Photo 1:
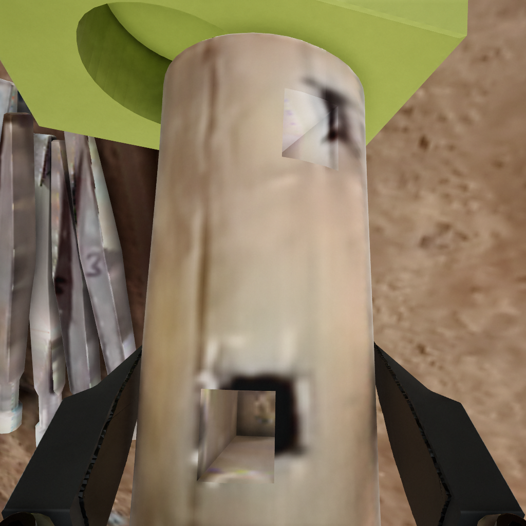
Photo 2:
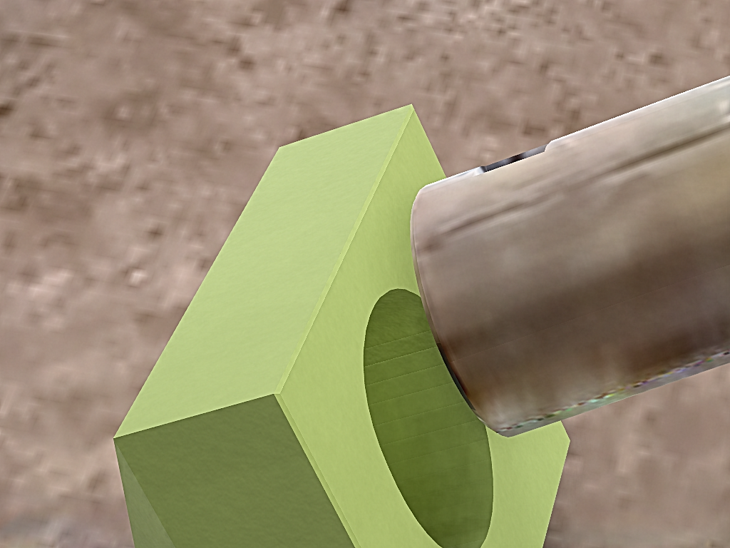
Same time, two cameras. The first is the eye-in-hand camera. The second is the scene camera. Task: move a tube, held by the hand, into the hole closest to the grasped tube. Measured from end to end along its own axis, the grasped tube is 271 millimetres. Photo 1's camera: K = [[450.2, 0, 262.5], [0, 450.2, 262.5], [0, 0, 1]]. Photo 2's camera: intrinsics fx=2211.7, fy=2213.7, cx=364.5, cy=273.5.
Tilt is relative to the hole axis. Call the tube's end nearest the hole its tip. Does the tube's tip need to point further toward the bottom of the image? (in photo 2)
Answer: No
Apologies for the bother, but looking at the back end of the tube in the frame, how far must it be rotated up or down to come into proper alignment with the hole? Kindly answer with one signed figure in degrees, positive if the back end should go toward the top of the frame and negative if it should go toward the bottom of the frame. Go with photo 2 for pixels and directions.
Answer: -3.0°
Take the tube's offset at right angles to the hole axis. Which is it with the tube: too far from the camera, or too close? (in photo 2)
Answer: Too far from the camera, 20.5 mm.
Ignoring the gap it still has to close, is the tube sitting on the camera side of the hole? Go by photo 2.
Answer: No
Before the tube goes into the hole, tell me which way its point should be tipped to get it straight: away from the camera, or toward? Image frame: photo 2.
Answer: Away
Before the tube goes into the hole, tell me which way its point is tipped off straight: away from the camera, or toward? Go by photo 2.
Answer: Toward
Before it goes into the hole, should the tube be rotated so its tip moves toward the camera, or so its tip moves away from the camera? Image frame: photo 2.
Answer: It should be rotated so its tip moves away from the camera.
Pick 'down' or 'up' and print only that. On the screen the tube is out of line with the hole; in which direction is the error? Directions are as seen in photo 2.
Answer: up
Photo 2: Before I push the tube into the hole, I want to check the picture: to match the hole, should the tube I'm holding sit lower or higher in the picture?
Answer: lower
